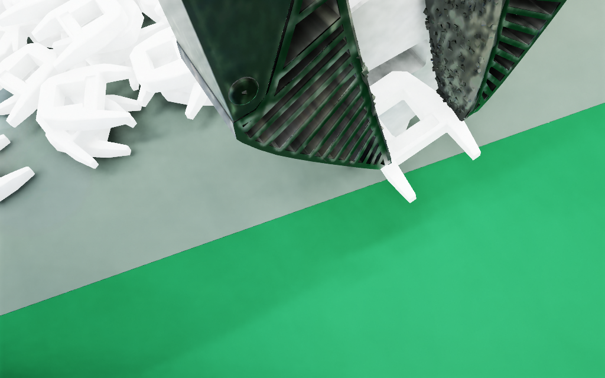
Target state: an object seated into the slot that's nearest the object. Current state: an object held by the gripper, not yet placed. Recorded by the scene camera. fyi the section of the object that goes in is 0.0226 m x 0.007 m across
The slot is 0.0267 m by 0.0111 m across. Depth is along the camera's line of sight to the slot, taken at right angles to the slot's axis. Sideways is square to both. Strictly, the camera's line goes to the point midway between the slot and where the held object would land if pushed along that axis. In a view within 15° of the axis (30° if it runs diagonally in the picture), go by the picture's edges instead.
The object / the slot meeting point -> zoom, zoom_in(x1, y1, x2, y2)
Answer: zoom_in(270, 10, 470, 210)
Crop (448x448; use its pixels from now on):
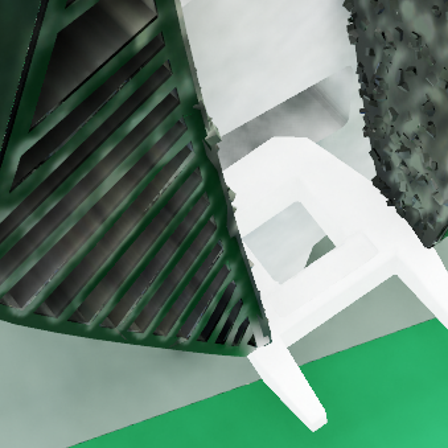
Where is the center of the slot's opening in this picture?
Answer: [258, 146]
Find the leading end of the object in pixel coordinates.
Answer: [235, 174]
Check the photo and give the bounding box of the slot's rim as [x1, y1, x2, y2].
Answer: [160, 61, 354, 228]
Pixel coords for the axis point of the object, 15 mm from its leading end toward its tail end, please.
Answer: [311, 269]
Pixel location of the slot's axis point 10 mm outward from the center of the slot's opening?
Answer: [308, 202]
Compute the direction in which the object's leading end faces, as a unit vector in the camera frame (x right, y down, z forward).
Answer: [-0.52, -0.78, 0.35]
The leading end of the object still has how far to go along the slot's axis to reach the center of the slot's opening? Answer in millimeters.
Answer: 2 mm
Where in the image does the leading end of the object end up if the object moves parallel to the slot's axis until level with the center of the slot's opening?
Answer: [226, 163]
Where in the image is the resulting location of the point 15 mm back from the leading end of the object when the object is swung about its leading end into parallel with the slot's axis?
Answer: [311, 261]
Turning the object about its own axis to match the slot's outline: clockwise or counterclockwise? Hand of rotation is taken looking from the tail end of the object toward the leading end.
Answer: clockwise
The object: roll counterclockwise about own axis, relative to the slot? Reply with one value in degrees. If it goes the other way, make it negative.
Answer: 10
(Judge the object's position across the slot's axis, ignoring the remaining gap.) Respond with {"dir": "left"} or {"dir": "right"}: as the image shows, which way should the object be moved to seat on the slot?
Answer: {"dir": "right"}
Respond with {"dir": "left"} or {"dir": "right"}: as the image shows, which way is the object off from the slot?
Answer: {"dir": "left"}
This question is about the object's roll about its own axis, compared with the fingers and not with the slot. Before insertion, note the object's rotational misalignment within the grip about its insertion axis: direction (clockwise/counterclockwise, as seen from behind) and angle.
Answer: Counterclockwise, 9°
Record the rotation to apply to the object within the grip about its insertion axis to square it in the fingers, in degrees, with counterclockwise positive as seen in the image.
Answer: -9°
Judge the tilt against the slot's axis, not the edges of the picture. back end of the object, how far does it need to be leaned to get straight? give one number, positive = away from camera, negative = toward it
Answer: -7°
